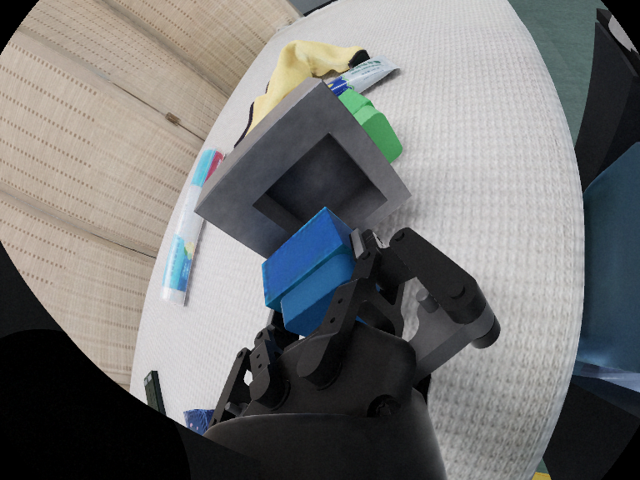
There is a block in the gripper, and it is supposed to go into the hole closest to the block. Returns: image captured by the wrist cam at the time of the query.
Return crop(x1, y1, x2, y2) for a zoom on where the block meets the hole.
crop(140, 100, 450, 410)
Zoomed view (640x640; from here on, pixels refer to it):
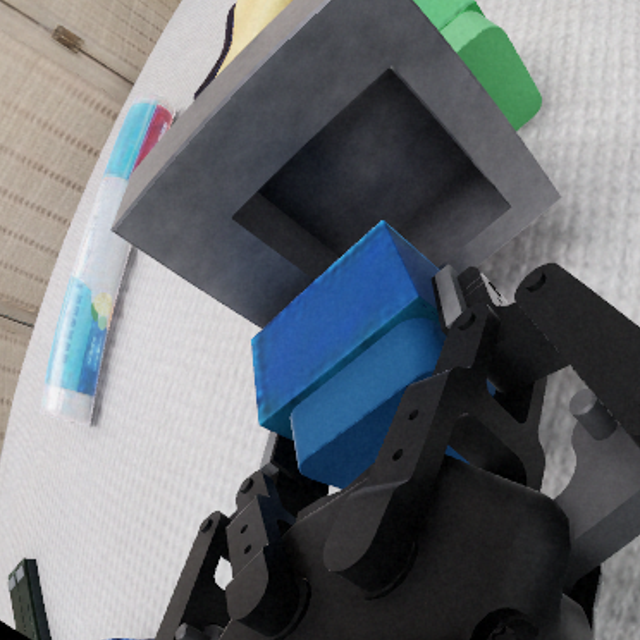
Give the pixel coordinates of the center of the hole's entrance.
(380,210)
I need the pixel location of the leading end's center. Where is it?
(375,326)
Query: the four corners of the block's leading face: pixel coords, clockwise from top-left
(250,339), (382,218), (488,313), (370,405)
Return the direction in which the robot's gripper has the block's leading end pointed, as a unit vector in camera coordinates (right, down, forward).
[-0.22, -0.61, 0.76]
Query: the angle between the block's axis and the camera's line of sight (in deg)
45
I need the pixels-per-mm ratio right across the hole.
3.2
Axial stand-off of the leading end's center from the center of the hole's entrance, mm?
4 mm
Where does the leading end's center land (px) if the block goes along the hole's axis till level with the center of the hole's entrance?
(372,319)
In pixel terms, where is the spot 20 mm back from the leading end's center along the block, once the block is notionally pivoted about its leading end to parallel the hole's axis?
(388,366)
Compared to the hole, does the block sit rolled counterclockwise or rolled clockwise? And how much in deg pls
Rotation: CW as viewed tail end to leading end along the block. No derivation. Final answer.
1° counterclockwise
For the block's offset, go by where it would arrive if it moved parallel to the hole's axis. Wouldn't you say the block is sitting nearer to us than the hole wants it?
No
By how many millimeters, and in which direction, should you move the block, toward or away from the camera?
42 mm toward the camera
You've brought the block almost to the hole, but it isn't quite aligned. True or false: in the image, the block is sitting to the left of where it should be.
True
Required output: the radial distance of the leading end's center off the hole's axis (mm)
45
